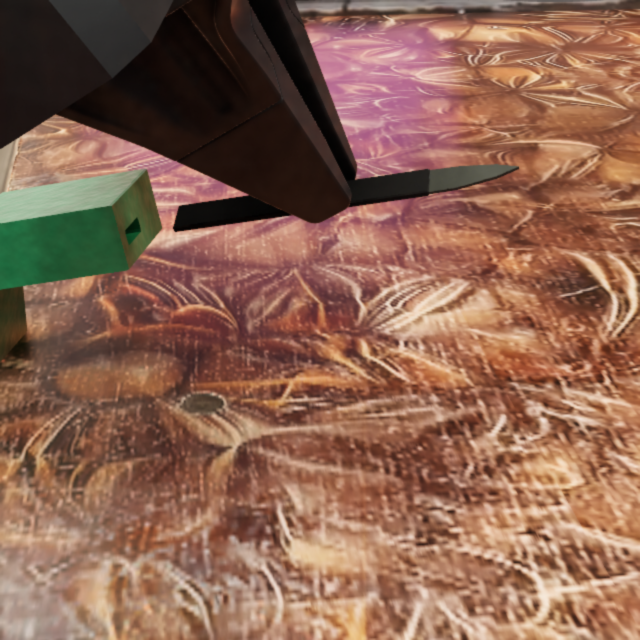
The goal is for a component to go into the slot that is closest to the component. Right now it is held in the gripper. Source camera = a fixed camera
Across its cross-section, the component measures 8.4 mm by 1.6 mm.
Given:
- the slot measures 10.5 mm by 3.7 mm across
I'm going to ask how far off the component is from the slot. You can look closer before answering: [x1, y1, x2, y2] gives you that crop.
[120, 120, 310, 310]
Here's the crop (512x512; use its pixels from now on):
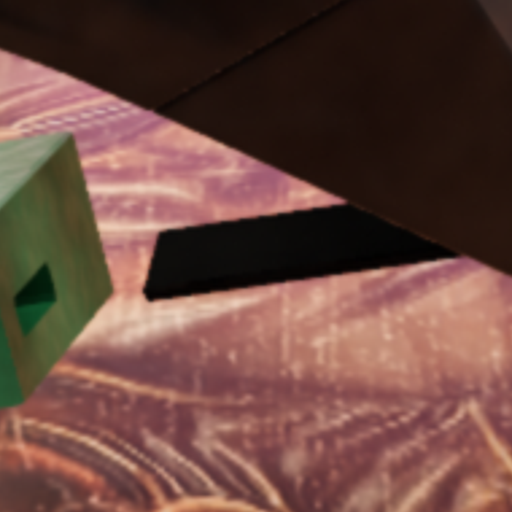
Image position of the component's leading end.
[152, 266]
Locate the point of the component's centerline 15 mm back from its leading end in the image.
[316, 242]
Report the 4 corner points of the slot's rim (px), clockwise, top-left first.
[47, 260], [57, 299], [23, 339], [12, 299]
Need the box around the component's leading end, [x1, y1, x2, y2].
[141, 231, 163, 302]
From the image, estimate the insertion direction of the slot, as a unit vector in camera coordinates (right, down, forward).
[-0.97, 0.13, 0.22]
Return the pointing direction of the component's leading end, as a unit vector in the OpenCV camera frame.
[-0.96, 0.12, 0.25]
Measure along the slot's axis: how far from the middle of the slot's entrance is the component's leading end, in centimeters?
1.02 cm
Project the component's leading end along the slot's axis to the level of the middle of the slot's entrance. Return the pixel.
[42, 283]
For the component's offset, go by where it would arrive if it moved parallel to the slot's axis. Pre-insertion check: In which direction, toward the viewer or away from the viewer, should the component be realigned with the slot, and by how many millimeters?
Toward the viewer, 2.3 mm
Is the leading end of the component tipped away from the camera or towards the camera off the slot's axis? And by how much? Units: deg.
Away, 2°
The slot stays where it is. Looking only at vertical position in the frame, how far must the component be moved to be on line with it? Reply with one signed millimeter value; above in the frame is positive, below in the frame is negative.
-1.2 mm
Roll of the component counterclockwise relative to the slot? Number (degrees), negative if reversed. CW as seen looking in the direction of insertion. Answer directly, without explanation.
21
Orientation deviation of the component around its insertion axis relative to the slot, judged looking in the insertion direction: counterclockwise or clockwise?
counterclockwise
